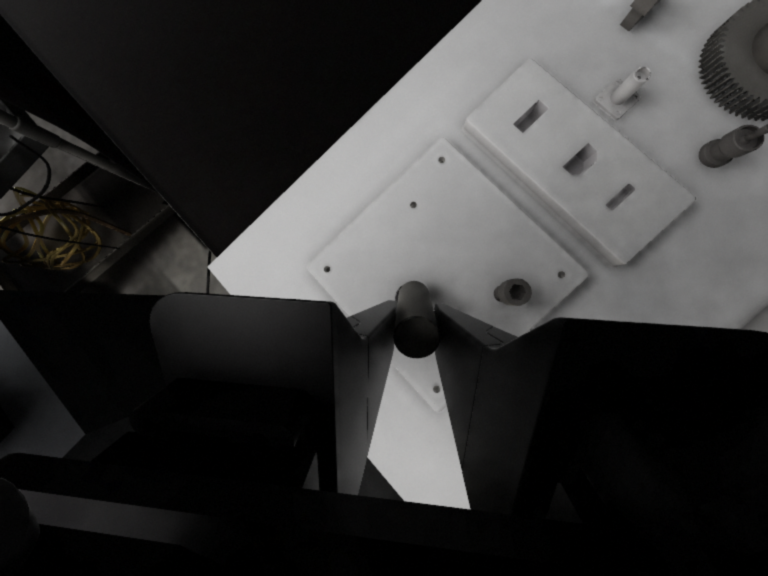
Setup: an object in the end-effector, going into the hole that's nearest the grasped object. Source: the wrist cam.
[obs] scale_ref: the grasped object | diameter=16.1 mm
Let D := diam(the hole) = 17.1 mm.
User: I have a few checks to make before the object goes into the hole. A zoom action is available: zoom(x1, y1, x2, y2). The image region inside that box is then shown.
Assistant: zoom(350, 230, 480, 360)
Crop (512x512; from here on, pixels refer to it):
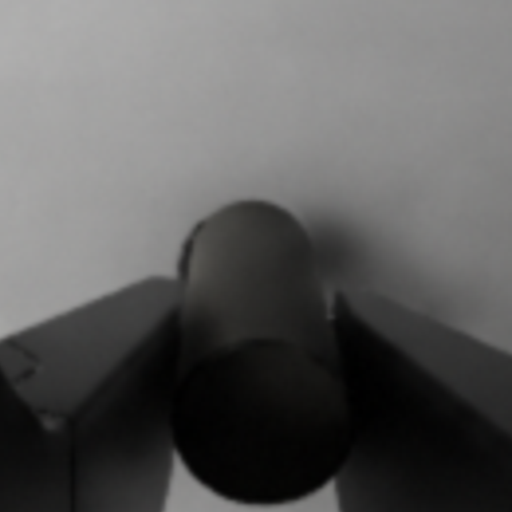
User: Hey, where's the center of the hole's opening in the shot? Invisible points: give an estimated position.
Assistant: [240, 269]
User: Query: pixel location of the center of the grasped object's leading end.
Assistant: [251, 257]
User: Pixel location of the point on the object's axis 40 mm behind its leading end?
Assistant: [259, 382]
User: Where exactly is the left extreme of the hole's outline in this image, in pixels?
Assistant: [178, 269]
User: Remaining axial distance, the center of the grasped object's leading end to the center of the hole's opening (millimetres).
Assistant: Unclear when looking along the axis: about 0 to 15 mm. A look from the side would help.
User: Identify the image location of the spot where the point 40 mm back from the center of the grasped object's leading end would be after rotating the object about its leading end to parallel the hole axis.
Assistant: [261, 244]
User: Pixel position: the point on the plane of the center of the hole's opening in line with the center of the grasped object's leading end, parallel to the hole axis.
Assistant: [250, 258]
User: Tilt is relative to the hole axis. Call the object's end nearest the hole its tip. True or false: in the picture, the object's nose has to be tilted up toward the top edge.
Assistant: False
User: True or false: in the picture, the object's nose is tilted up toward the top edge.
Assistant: True
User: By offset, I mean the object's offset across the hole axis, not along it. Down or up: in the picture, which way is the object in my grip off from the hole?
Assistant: up
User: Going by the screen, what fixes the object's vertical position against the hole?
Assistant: Bring it lower
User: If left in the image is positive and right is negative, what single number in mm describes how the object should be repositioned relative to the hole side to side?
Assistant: +1.4 mm
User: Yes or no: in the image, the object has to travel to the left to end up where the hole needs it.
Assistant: Yes
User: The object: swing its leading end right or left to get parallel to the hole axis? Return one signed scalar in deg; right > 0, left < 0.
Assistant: 0
